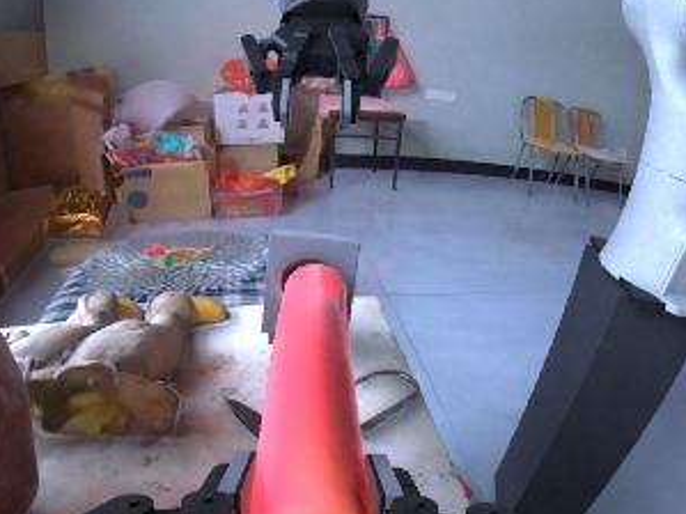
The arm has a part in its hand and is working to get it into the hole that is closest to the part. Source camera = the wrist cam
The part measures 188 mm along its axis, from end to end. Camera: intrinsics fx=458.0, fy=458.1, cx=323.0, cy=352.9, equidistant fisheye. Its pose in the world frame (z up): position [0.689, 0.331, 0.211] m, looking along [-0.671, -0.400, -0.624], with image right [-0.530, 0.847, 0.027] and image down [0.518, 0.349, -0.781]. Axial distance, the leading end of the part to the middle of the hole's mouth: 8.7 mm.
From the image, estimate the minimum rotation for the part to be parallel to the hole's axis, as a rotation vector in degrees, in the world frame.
[6, -9, 0]
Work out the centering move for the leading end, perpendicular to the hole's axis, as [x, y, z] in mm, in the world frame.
[2.1, -3.2, -0.2]
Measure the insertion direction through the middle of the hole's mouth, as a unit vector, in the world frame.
[-0.80, -0.50, -0.32]
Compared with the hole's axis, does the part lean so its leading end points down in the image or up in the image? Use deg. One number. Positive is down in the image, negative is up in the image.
-11
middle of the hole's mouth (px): (309, 288)
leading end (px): (315, 291)
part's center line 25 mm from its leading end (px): (315, 309)
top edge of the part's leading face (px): (315, 262)
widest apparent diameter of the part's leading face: 61 px
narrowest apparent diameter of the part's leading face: 55 px
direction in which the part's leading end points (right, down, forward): [-0.01, -0.51, 0.86]
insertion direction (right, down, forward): [-0.01, -0.34, 0.94]
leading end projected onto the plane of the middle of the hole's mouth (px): (315, 288)
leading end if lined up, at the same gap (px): (309, 291)
